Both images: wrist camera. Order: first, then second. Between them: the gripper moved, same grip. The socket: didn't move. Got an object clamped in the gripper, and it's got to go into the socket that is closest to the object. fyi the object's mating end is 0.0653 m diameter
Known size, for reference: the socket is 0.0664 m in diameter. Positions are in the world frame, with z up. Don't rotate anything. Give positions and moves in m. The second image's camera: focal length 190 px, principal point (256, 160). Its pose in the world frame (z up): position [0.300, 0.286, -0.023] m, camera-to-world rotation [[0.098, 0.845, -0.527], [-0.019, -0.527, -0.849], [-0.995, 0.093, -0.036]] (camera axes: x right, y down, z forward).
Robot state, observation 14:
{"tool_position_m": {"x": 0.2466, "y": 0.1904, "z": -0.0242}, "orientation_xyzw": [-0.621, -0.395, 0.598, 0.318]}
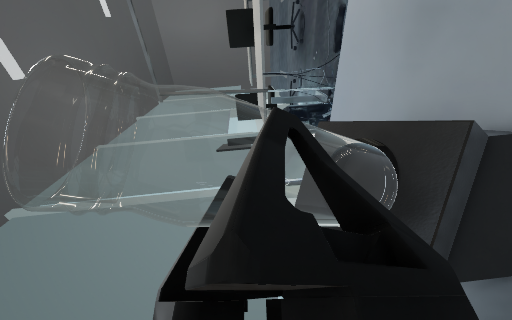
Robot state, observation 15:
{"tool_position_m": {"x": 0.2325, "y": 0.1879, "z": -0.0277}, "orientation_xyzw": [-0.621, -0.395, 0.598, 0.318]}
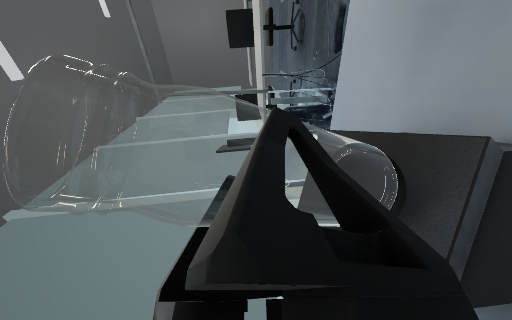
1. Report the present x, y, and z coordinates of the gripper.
{"x": 0.2325, "y": 0.1879, "z": -0.0277}
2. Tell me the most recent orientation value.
[-0.621, -0.395, 0.598, 0.318]
